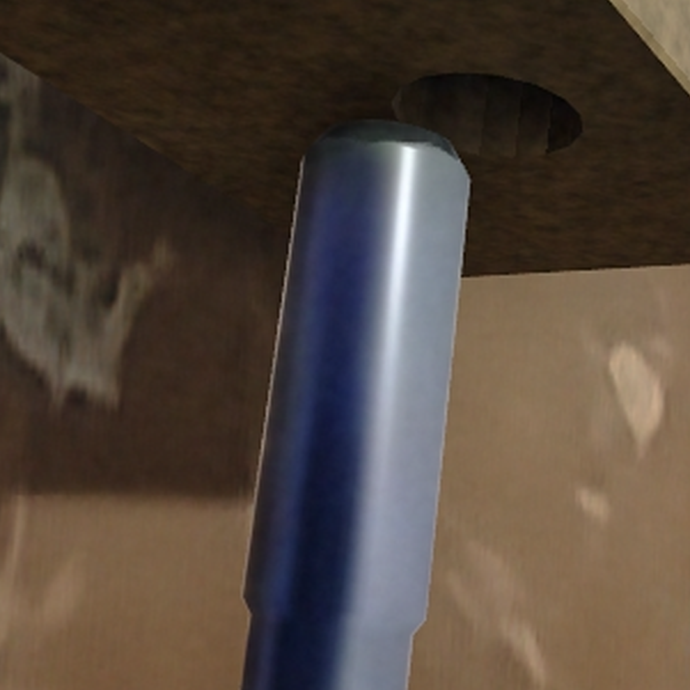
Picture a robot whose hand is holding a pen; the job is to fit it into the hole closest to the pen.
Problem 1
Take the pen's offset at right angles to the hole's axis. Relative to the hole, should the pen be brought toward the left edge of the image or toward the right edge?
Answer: It should be brought toward the right edge.

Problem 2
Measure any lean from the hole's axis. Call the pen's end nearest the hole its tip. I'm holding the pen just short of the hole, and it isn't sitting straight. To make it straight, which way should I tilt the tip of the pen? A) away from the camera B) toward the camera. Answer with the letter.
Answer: A
